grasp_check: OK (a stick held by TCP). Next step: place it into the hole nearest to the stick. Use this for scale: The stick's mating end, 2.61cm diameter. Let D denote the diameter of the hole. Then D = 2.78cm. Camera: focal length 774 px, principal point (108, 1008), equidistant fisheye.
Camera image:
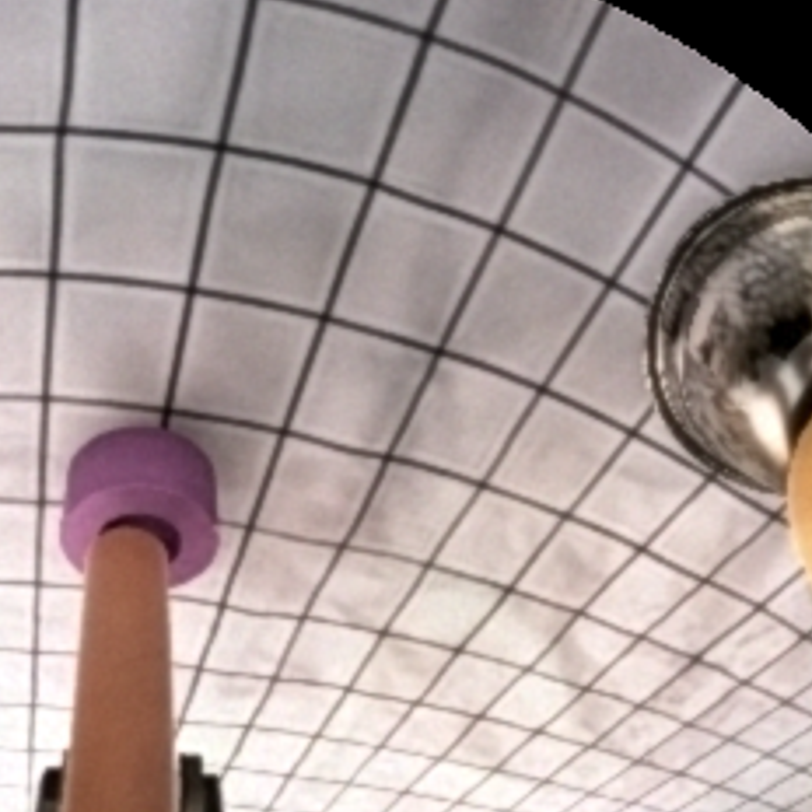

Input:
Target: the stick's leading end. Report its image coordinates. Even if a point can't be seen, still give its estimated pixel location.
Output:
(126, 558)
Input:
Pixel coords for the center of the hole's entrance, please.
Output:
(139, 543)
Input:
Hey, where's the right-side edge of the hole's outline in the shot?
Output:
(182, 545)
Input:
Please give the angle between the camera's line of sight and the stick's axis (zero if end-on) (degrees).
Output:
32
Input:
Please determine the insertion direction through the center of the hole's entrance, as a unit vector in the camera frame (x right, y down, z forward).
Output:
[0.04, -0.98, 0.19]
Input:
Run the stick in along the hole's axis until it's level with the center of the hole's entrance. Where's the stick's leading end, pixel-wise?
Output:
(127, 538)
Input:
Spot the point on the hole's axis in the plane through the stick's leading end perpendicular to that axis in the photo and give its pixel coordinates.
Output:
(138, 563)
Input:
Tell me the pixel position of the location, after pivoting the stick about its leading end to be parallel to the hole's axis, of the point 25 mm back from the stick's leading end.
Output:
(124, 615)
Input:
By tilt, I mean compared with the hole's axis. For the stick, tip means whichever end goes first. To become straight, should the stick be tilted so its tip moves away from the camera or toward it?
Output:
It should be tilted so its tip moves toward the camera.
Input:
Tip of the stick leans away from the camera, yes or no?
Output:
Yes
